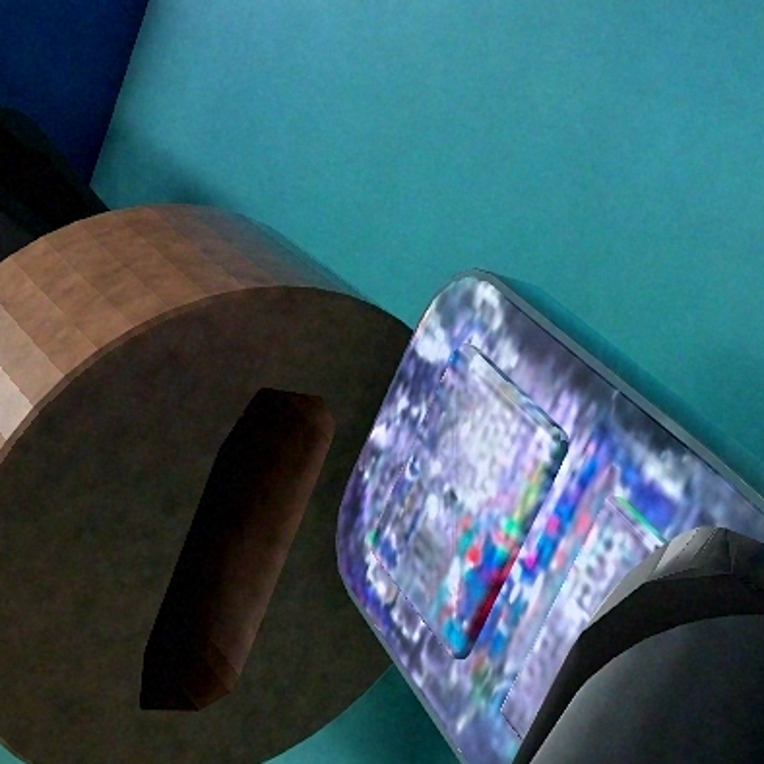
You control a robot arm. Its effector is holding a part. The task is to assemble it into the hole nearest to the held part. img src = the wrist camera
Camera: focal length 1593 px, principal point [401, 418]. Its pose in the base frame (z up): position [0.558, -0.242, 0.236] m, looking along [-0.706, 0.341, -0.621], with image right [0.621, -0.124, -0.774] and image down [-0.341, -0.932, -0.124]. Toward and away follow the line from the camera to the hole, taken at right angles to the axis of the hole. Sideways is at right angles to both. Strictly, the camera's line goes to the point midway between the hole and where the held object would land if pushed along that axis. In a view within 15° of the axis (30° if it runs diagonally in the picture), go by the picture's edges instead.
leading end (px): [408, 406]
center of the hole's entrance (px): [234, 556]
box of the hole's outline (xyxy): [140, 388, 332, 710]
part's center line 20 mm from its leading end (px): [475, 480]
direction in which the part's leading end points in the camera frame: [-0.41, -0.46, 0.79]
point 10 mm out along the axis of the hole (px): [266, 592]
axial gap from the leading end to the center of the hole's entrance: 15.3 mm
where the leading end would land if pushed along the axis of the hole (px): [351, 359]
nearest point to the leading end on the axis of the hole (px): [284, 612]
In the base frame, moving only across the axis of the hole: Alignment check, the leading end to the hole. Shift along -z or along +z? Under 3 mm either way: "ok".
+z
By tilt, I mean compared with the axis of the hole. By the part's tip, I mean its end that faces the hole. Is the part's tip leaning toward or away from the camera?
It's leaning away from the camera.
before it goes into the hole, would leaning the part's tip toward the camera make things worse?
no
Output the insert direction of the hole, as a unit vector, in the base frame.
[-0.70, 0.72, 0.00]
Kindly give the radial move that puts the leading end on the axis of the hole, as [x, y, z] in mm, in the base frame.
[-23.0, -22.4, 6.7]
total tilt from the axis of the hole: 7°
